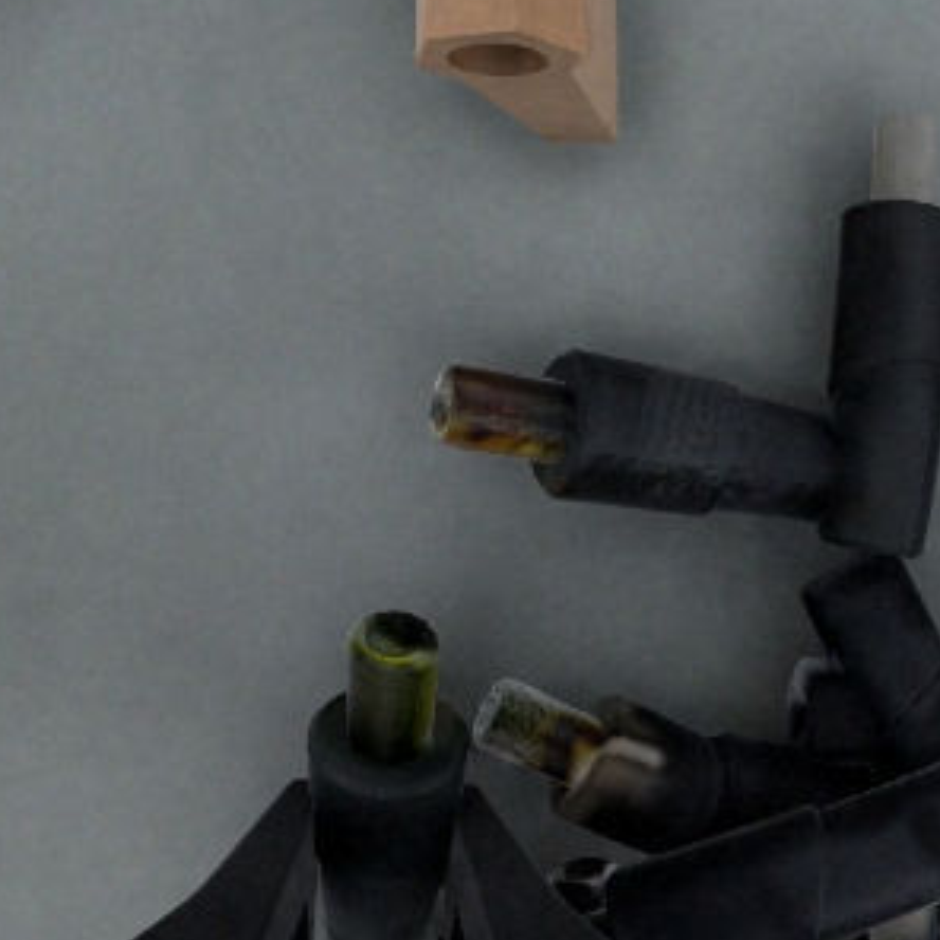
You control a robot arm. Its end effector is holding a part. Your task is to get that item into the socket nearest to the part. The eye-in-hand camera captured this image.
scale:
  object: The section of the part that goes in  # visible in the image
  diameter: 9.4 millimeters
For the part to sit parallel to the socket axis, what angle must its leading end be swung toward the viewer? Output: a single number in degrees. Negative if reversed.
-26
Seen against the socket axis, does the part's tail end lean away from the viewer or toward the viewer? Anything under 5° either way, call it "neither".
Away
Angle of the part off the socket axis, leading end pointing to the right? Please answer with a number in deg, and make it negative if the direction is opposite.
+1
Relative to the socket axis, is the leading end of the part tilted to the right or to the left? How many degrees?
1° right
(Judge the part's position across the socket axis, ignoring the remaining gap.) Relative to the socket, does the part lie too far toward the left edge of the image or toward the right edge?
It lies too far toward the left edge.
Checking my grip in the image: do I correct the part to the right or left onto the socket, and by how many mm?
Right, 7.8 mm
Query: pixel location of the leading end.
(394, 637)
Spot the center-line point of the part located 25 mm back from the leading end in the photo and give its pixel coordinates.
(385, 796)
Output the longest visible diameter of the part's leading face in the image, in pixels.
94
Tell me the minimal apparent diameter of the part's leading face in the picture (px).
62
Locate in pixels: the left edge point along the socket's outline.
(445, 58)
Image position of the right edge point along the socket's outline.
(550, 63)
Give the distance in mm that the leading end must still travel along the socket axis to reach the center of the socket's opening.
57.0 mm
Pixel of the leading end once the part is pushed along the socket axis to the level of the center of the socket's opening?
(416, 59)
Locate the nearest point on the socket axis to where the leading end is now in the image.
(473, 643)
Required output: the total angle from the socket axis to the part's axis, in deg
26
